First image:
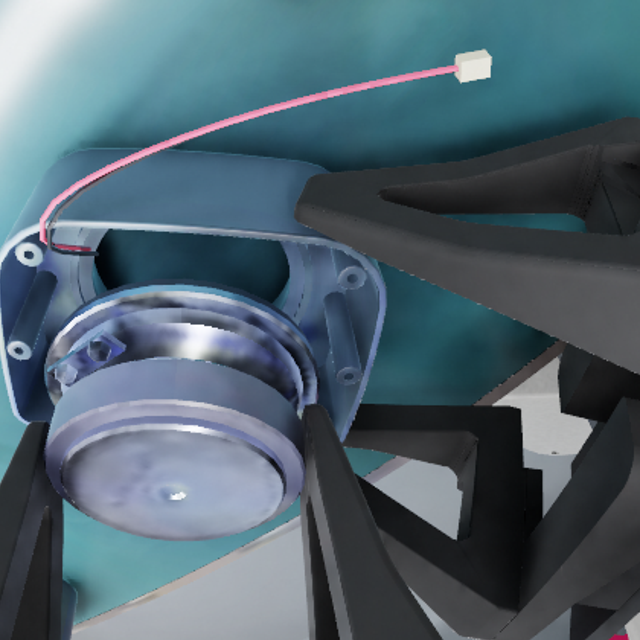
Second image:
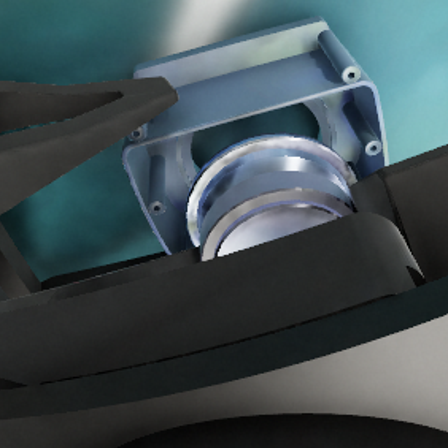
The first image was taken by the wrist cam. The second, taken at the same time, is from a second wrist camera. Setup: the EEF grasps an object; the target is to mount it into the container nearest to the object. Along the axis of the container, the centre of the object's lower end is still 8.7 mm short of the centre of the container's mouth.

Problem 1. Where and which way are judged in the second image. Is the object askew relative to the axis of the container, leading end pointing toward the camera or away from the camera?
Away

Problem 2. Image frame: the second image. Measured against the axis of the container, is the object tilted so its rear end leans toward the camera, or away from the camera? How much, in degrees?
Toward, 4.5°

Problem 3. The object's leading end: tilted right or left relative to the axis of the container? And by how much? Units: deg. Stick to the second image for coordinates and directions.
Right, 0.5°

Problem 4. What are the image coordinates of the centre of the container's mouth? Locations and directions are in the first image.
(184, 349)

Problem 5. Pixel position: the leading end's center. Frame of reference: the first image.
(182, 378)

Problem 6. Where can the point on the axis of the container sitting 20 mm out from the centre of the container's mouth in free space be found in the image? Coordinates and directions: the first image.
(177, 422)

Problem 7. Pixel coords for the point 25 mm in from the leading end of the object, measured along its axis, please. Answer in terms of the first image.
(172, 487)

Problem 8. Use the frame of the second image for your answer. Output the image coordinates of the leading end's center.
(273, 208)

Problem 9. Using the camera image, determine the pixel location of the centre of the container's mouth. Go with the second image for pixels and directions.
(268, 191)

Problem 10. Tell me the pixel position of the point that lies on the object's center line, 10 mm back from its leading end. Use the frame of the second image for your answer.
(278, 228)

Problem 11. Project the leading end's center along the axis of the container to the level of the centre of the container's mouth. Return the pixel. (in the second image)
(268, 191)

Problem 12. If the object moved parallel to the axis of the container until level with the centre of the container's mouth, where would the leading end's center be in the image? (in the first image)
(184, 349)

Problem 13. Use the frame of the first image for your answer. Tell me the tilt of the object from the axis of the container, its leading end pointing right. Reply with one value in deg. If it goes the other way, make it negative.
-0.5
